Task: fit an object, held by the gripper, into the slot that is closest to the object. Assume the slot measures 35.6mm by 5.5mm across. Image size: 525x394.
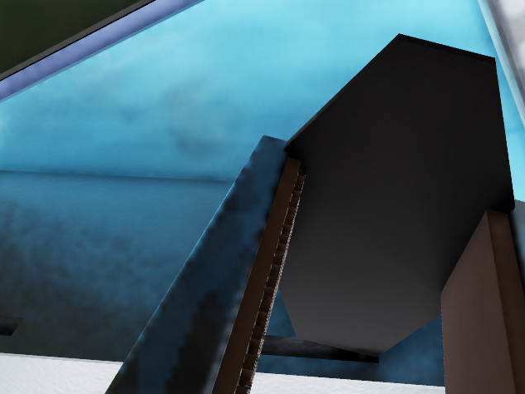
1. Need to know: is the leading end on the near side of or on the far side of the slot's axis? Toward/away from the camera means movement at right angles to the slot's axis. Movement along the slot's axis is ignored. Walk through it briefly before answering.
Leading end at [337, 344], slot at [290, 346]
Gap along the axis ≈ 2.9 mm
Pushed straight in, it lands at [337, 354]
Its miss has a component of 9.1 px to the near side
Scale that way ≈ 3.63 px/mm
Offset = 9.1 / 3.63 = 2.5 mm
Answer: near side
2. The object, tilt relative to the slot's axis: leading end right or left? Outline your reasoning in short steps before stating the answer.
Leading end at [337, 344]
50 mm back along its center line: [412, 141]
If it were straight, that would be at [341, 100]
The difference has a component of 65.3 px right
At about 7.04 px/mm, that's 65.3 / 7.04 = 9.3 mm
Its tail end leans asin(9.3 / 50) = 11° that way, so its leading end points left
Answer: left
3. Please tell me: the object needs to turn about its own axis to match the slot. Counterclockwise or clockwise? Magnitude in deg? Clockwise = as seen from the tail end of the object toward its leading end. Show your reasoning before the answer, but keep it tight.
Across its leading end, its midline runs from [294, 333] to [380, 354]
Matched to the slot, that would run from [294, 335] to [380, 353]
So it's rolled about 2° clockwise
Answer: counterclockwise, 2 deg
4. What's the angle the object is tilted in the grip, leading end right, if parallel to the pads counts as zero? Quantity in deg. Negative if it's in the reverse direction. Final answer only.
1
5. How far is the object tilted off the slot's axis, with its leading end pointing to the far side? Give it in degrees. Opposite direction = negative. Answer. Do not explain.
12
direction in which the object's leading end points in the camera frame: [-0.18, 0.68, 0.72]
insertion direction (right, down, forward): [0.01, 0.82, 0.57]
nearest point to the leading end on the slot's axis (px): [290, 335]
